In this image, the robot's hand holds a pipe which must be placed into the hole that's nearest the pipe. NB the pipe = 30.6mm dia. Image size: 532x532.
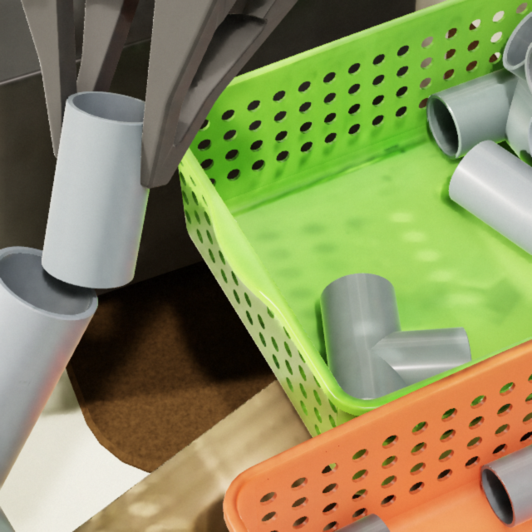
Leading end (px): (87, 268)
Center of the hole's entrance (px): (45, 281)
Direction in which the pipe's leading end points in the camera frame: [-0.20, 0.91, 0.38]
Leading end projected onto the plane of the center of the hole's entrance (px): (79, 285)
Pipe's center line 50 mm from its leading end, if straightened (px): (151, 145)

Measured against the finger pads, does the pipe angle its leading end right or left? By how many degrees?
Left, 1 degree

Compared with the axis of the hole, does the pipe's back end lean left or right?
Left

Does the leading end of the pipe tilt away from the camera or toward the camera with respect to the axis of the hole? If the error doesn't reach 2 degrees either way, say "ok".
Toward

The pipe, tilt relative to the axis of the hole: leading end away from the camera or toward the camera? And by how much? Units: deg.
Toward, 5 degrees

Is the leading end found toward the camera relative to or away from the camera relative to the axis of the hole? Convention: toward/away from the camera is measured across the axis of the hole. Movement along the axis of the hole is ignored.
Away
